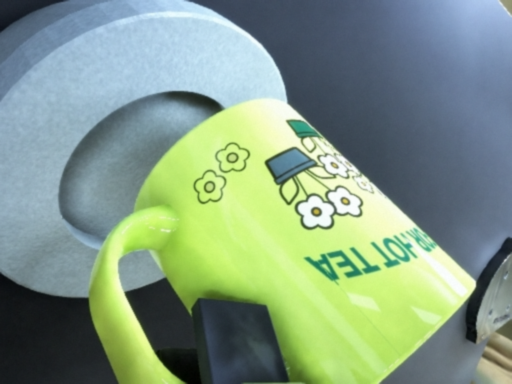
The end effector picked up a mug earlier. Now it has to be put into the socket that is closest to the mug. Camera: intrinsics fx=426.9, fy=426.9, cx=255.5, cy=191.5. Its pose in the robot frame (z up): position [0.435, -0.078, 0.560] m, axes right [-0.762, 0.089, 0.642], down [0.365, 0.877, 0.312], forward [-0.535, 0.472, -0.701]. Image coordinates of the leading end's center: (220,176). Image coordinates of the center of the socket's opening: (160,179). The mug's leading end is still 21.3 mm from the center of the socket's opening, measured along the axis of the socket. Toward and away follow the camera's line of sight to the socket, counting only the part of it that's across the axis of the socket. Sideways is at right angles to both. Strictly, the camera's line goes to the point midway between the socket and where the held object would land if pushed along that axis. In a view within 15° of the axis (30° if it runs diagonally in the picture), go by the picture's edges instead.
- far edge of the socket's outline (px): (200,220)
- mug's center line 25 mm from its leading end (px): (255,218)
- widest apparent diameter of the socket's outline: 198 px
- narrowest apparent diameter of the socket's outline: 139 px
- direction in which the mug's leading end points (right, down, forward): [-0.61, -0.70, 0.38]
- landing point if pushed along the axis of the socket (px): (195,149)
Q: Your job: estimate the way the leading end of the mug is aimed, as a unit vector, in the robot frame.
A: [0.00, -0.49, -0.87]
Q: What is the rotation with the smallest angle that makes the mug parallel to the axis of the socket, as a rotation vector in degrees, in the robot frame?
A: [11, 4, -2]
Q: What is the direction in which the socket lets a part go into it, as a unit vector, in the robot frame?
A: [-0.07, -0.30, -0.95]
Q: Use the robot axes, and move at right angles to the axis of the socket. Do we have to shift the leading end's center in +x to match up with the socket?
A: yes
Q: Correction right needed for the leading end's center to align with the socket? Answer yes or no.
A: no
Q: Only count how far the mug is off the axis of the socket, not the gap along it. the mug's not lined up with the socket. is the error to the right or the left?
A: to the right
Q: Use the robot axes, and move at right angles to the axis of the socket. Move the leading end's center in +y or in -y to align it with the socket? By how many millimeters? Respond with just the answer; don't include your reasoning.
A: 9.9 mm +y
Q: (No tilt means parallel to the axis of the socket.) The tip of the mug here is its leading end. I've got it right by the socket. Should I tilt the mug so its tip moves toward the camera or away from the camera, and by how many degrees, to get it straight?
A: Tip away from the camera, 12°
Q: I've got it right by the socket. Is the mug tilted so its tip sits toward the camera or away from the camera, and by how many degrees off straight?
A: Tip toward the camera, 12°
